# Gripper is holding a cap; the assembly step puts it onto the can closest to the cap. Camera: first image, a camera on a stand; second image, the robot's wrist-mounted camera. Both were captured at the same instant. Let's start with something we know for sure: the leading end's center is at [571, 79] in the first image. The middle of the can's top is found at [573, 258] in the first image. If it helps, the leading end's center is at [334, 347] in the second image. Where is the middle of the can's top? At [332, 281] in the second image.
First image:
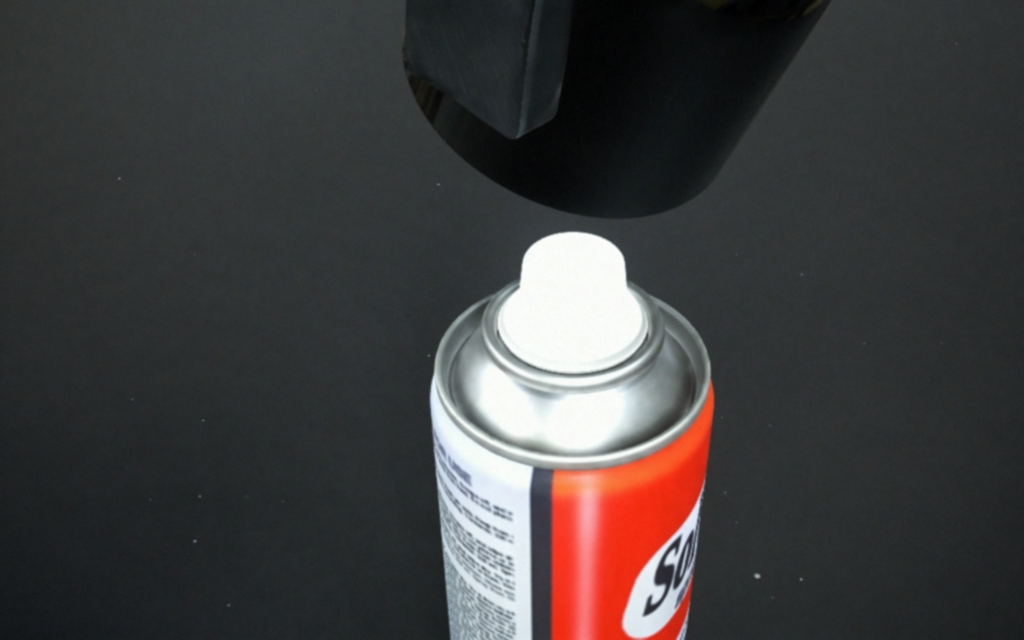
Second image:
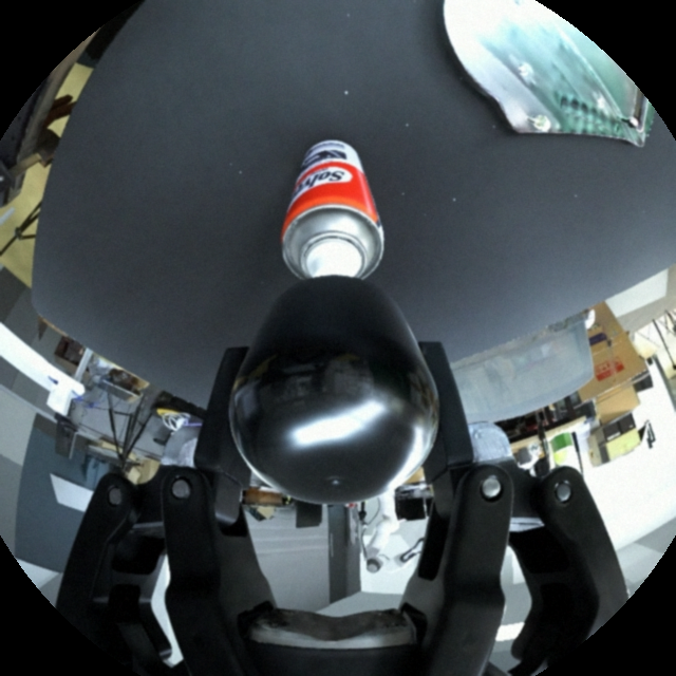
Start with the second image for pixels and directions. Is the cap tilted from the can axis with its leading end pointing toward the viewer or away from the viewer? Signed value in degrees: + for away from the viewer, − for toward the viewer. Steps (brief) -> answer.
If it were straight, the cap would be seen about 56° from end-on
It's seen about 31° from end-on
Its rear end leans 56 - 31 = 25° toward the viewer, so its leading end points away from the viewer
Final answer: 25
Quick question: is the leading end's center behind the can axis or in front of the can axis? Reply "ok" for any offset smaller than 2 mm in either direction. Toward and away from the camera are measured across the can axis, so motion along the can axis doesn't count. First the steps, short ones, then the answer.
The second image: leading end at [334, 347], can at [332, 281]
The first image: leading end at [571, 79], can at [573, 258]
Let g be the gap along the axis, d the offset away from the second image's camera, and s the offset to the right in the second image
s ≈ 0.3 mm
In the second image it looks 23.1 mm out along the axis: 0.66 g + 0.75 d = 23.1
In the first image it looks -0.9 mm across the axis (right is positive): -0.76 d - 0.65 s = -0.9
Solving: g = 33.9 mm, d = 0.9 mm
Final answer: ok
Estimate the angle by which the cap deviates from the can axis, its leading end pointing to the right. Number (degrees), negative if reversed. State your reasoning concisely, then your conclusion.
Leading end at [334, 347]
50 mm back along its center line: [334, 471]
If it were straight, that would be at [337, 497]
The difference has a component of 1.9 px to the left
At about 4.16 px/mm, that's 1.9 / 4.16 = 0.5 mm
Its rear end leans asin(0.5 / 50) = 1° that way, so its leading end points to the right
Final answer: 1
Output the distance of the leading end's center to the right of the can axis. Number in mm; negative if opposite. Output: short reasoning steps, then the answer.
Leading end at [334, 347], can at [332, 281]
Gap along the axis ≈ 33.7 mm
Pushed straight on, it lands at [333, 283]
Its miss has a component of 0.7 px to the right
Scale that way ≈ 2.32 px/mm
Offset = 0.7 / 2.32 = 0.3 mm
Final answer: 0.3
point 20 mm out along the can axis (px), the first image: [575, 157]
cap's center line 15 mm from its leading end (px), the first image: [607, 6]
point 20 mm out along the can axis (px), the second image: [333, 316]
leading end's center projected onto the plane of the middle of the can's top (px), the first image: [568, 257]
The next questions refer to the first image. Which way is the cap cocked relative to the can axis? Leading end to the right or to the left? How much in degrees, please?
left, 19 deg
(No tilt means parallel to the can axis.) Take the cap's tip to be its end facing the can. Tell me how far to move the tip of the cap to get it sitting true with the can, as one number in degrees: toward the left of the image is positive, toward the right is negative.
-19°
